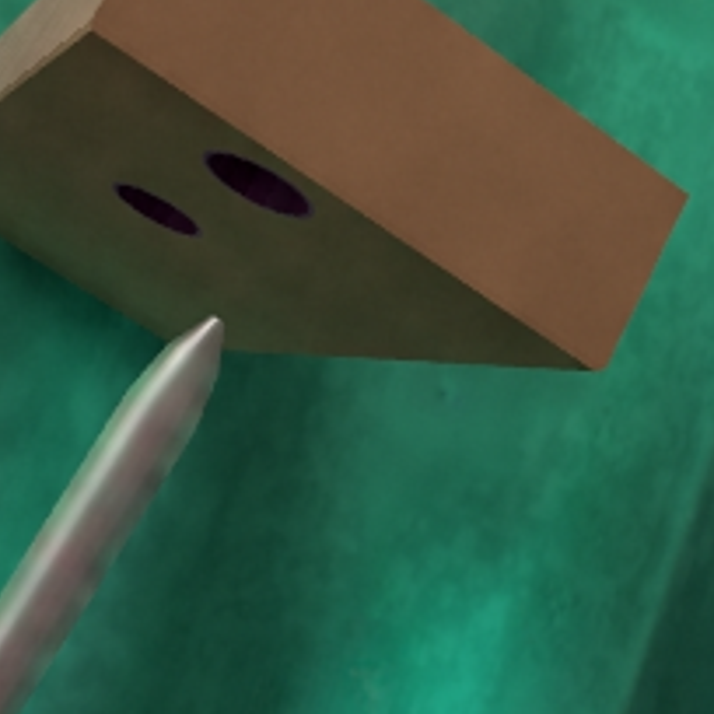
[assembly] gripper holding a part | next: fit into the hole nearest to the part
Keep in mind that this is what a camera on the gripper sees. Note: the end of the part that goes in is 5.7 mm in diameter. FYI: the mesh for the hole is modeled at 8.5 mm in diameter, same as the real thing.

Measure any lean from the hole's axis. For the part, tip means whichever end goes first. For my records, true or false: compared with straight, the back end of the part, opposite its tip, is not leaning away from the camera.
False
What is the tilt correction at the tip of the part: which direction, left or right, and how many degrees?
Left, 3.3°
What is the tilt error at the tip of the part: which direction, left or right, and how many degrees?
Right, 3.3°
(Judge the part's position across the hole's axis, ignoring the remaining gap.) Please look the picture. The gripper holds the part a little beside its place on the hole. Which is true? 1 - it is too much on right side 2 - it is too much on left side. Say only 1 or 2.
1
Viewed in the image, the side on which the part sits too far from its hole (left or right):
Right
